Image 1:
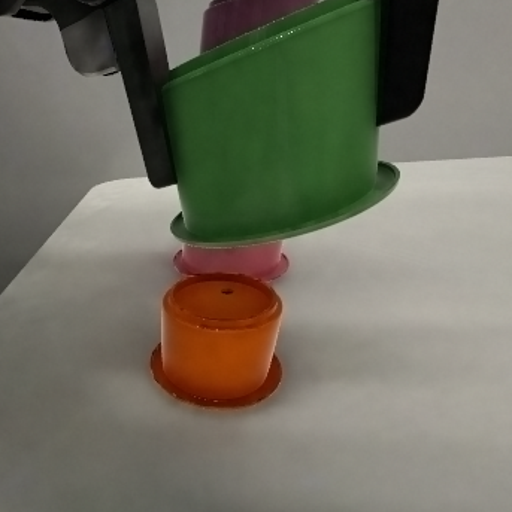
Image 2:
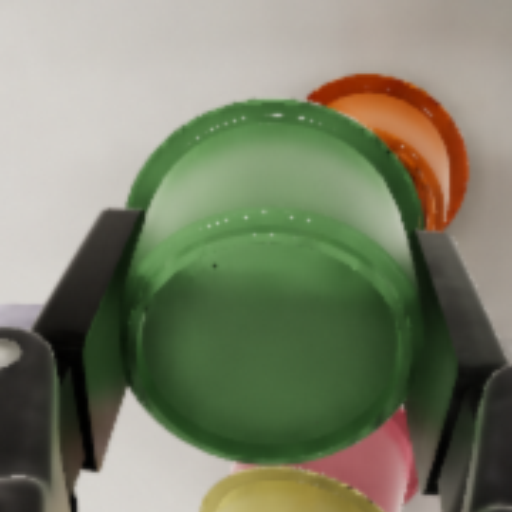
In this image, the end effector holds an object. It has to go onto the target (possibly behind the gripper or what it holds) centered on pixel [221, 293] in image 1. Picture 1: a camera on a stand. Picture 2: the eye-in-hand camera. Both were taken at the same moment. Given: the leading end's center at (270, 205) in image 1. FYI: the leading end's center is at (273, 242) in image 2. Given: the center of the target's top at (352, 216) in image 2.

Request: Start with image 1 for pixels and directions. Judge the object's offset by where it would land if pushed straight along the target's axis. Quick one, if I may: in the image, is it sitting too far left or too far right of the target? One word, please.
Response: right
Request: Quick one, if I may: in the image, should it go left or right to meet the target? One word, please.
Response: left
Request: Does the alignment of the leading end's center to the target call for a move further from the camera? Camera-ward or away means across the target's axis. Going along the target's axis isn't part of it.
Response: Yes
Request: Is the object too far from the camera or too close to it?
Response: Too close to the camera, by 6.5 mm.
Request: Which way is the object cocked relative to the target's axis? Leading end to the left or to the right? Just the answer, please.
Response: Right
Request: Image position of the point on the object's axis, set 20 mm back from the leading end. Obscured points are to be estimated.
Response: (263, 122)
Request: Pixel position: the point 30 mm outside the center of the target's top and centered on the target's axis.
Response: (231, 203)
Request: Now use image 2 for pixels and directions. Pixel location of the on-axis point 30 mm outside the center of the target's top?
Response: (326, 282)
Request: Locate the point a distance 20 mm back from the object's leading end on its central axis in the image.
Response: (271, 299)
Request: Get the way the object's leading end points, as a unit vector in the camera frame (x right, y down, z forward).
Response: [0.08, -0.50, 0.86]
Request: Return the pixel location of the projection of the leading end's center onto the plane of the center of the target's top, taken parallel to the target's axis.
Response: (310, 181)
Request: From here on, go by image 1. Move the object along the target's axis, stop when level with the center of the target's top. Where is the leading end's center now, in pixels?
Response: (252, 305)
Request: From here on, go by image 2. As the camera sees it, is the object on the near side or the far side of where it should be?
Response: the near side
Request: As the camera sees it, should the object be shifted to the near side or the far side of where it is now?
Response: the far side
